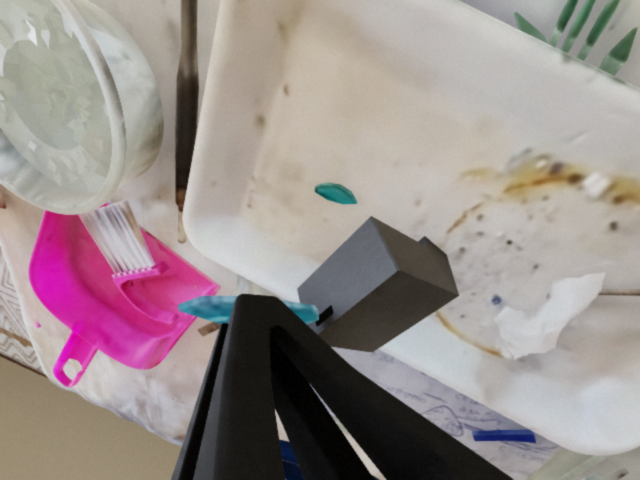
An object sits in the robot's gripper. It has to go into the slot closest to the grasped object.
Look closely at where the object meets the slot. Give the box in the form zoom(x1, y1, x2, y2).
zoom(250, 260, 350, 360)
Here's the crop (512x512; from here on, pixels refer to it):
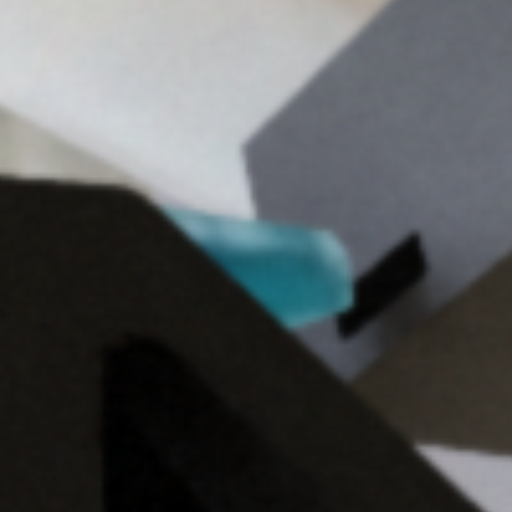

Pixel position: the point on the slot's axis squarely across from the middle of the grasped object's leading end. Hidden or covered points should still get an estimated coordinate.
[349, 281]

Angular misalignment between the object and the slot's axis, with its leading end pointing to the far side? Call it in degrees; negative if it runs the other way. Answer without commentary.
1

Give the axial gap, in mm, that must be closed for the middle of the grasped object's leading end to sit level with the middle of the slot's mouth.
3.0 mm

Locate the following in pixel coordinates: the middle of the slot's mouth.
[378, 287]

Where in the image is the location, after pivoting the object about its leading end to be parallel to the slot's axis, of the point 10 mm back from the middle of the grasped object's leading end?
[244, 263]

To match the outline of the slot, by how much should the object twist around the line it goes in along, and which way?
Clockwise, 21°.

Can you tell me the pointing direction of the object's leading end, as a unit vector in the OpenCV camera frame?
[0.77, 0.22, 0.60]

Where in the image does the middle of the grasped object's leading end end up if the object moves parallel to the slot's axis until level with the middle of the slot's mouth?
[379, 292]

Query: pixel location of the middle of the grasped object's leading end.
[349, 285]

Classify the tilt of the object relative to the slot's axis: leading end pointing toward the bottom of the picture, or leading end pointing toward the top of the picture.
Up

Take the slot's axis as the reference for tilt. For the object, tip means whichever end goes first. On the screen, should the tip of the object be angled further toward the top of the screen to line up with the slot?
No

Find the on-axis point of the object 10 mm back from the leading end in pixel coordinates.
[243, 278]
